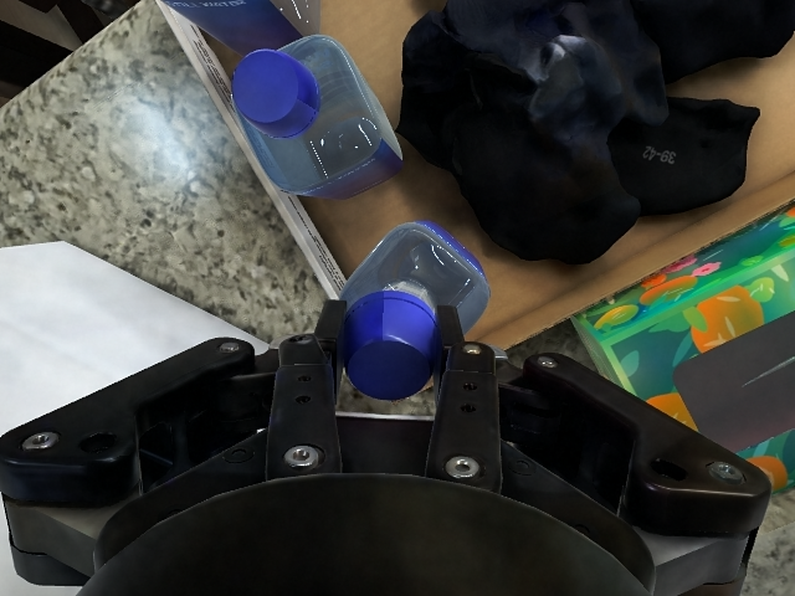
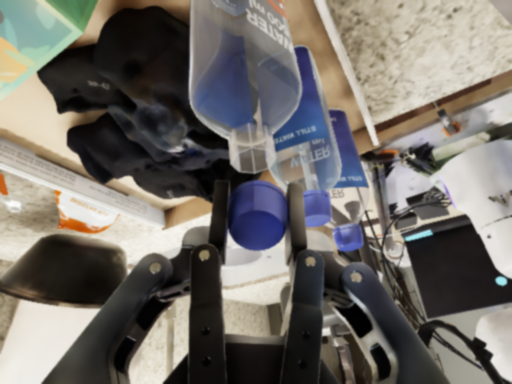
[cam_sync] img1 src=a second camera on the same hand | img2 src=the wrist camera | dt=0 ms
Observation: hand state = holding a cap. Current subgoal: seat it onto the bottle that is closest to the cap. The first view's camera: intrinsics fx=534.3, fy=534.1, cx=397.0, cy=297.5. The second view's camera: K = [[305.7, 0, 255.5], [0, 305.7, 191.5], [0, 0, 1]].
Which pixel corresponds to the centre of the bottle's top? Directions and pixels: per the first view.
(399, 320)

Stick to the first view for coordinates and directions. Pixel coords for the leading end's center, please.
(390, 327)

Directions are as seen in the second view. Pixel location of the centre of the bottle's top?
(253, 161)

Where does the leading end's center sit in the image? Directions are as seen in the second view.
(257, 204)

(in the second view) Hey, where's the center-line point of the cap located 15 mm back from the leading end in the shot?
(257, 222)

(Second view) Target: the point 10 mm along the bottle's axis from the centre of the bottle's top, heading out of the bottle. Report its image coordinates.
(255, 176)

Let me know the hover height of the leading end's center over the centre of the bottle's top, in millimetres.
26.1

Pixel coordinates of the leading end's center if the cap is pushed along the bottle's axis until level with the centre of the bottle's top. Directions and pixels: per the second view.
(252, 164)

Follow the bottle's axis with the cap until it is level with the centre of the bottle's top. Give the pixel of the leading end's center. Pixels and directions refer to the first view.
(400, 313)

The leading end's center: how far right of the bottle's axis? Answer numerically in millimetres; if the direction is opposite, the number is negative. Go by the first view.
+0.7

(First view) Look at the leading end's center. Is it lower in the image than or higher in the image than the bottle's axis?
higher

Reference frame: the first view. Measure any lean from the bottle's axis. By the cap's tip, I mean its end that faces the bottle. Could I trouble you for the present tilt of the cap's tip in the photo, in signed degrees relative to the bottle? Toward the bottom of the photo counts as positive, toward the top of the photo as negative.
-27.3°

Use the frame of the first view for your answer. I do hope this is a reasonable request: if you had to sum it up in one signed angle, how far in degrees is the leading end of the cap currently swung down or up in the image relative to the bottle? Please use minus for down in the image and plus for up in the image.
+27.3°

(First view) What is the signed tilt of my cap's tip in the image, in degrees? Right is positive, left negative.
-6.2°
